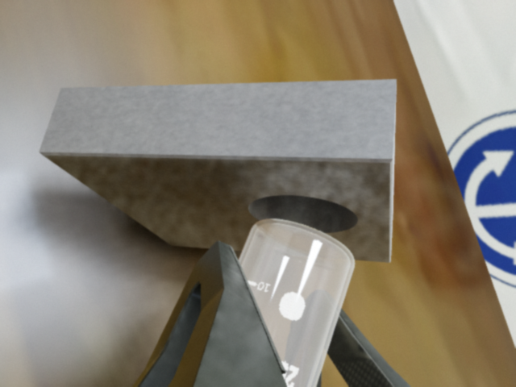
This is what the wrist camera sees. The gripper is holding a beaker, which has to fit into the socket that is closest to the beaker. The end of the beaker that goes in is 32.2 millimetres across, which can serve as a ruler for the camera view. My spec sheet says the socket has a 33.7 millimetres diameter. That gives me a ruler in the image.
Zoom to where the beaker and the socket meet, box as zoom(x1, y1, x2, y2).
zoom(220, 170, 420, 370)
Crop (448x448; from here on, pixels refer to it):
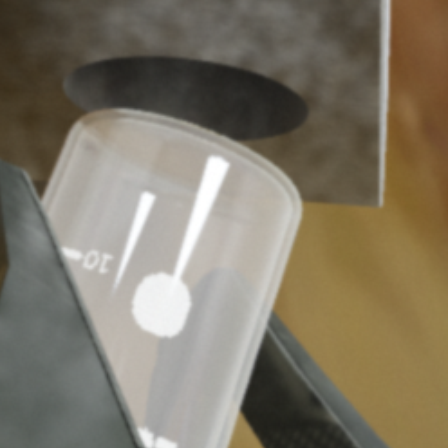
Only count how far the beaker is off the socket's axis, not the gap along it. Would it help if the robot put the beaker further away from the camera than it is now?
Yes
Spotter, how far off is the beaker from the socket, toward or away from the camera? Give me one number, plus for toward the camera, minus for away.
+2.3 mm
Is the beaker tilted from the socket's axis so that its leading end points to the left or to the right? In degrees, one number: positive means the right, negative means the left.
12.9
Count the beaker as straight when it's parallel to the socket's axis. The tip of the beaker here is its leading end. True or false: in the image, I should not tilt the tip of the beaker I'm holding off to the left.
False
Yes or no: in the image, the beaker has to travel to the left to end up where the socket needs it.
Yes
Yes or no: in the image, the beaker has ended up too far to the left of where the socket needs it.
No
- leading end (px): [190, 153]
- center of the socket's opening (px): [184, 102]
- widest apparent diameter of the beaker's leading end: 232 px
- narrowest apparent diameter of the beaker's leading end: 63 px
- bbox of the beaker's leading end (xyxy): [83, 101, 303, 201]
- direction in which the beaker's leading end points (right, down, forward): [0.36, -0.88, 0.32]
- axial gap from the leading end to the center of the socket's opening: 7.8 mm
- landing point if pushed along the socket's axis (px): [196, 98]
